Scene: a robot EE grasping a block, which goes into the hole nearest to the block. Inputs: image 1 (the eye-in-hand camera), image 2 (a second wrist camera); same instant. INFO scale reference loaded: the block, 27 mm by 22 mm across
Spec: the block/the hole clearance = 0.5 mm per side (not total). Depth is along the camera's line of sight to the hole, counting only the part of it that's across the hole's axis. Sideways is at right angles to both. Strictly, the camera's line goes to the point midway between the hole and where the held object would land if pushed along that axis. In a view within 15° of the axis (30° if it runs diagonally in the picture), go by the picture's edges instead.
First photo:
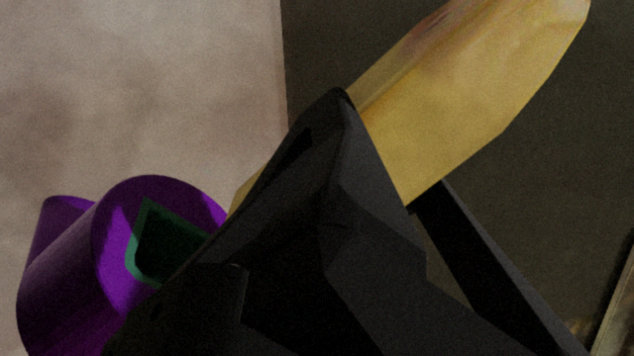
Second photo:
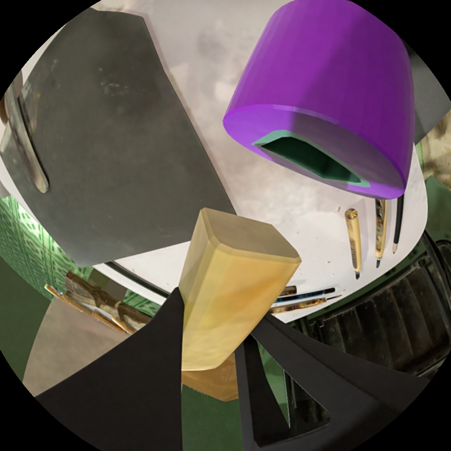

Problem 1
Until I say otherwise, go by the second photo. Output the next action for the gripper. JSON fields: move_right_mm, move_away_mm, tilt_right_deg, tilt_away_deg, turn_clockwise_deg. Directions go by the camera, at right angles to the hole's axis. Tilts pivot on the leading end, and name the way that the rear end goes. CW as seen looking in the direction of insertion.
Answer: {"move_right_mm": 8.4, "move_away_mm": 7.0, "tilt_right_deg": 3, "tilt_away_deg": -7, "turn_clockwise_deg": -10}

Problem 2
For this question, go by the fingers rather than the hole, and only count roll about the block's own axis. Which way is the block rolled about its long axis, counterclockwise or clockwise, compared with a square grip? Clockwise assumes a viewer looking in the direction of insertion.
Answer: clockwise
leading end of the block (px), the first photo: (262, 244)
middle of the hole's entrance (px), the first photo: (181, 257)
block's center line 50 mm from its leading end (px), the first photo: (392, 135)
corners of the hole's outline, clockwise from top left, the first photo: (150, 205), (224, 249), (212, 310), (130, 268)
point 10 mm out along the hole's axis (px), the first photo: (200, 243)
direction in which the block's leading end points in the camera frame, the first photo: [-0.67, 0.58, 0.47]
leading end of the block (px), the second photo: (253, 232)
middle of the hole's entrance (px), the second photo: (312, 161)
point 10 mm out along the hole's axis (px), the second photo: (301, 192)
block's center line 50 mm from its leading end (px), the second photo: (204, 331)
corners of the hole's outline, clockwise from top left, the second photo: (259, 146), (290, 133), (367, 184), (322, 178)
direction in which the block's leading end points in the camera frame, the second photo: [0.33, -0.87, -0.37]
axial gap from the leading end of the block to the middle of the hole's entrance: 25.7 mm
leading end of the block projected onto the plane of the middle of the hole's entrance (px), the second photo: (286, 144)
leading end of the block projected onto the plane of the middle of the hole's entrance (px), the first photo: (208, 280)
